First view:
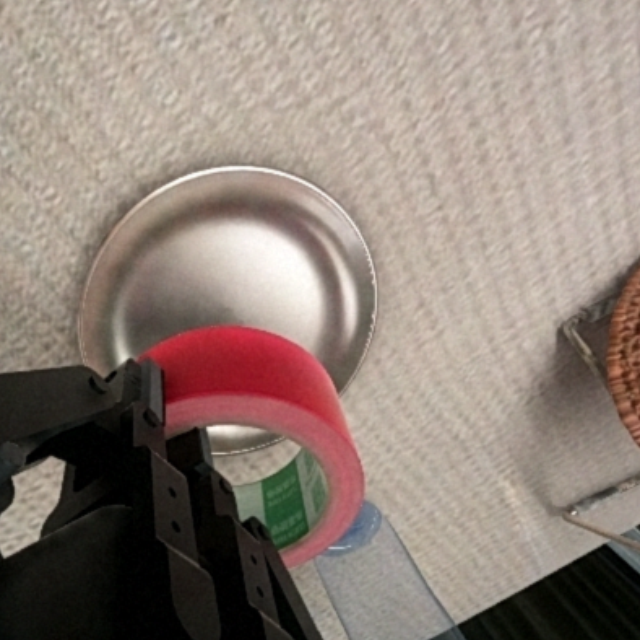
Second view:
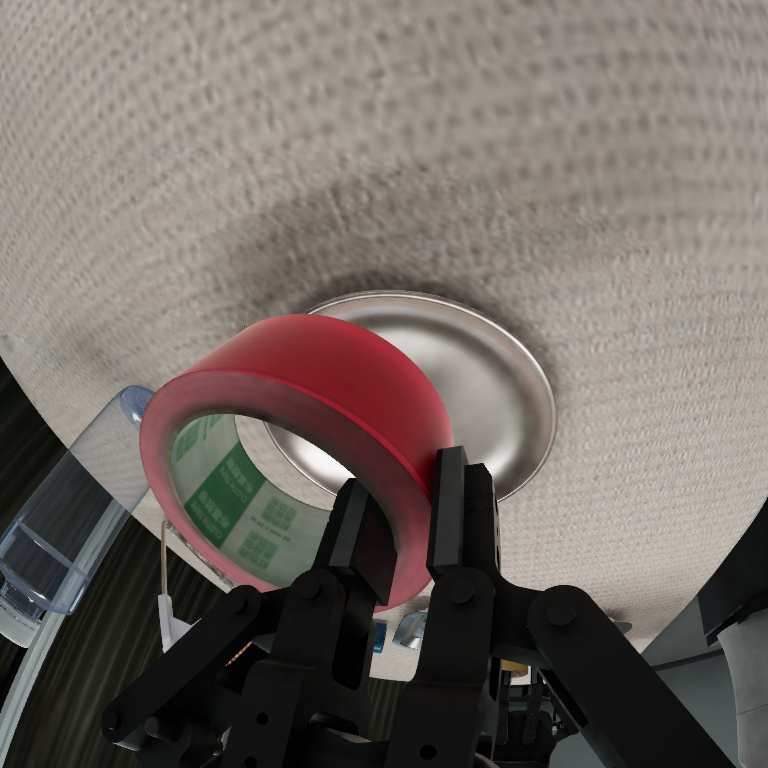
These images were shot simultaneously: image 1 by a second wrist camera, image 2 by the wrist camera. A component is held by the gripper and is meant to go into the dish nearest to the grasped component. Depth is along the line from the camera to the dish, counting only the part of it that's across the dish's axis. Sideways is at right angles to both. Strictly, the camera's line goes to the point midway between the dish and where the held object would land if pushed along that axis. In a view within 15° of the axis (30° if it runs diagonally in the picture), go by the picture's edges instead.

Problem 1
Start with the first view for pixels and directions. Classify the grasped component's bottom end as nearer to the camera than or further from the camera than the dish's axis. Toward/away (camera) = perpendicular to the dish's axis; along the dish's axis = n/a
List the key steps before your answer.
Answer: The first view: leading end at (225, 428), dish at (233, 336)
The second view: leading end at (318, 442), dish at (400, 435)
Let g be the gap along the axis, d the offset away from the first view's camera, and s the offset to the right in the first view
s ≈ -19.2 mm
In the first view it looks 34.2 mm out along the axis: 0.45 g + 0.89 d + 0.09 s = 34.2
In the second view it looks 9.5 mm out along the axis: 0.73 g + 0.11 d + 0.68 s = 9.5
Solving: g = 26.9 mm, d = 26.8 mm
Answer: further

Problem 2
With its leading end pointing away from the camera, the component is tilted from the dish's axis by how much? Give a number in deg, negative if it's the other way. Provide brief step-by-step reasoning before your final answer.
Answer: Leading end at (225, 428)
20 mm back along its center line: (226, 459)
If it were straight, that would be at (235, 456)
The difference has a component of 0.8 px further from the camera
At about 1.86 px/mm, that's 0.8 / 1.86 = 0.4 mm
Its tail end leans asin(0.4 / 20) = 1° that way, so its leading end points nearer to the camera
Answer: -1

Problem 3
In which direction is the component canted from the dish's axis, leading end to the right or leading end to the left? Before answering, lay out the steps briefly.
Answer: Leading end at (225, 428)
20 mm back along its center line: (226, 459)
If it were straight, that would be at (235, 456)
The difference has a component of 9.4 px to the left
At about 2.41 px/mm, that's 9.4 / 2.41 = 3.9 mm
Its tail end leans asin(3.9 / 20) = 11° that way, so its leading end points to the right
Answer: right
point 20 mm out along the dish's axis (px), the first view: (243, 355)
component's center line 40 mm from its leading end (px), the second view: (274, 515)
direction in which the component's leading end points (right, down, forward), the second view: [0.21, -0.45, 0.87]
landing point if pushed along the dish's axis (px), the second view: (337, 397)
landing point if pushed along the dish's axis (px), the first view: (215, 398)
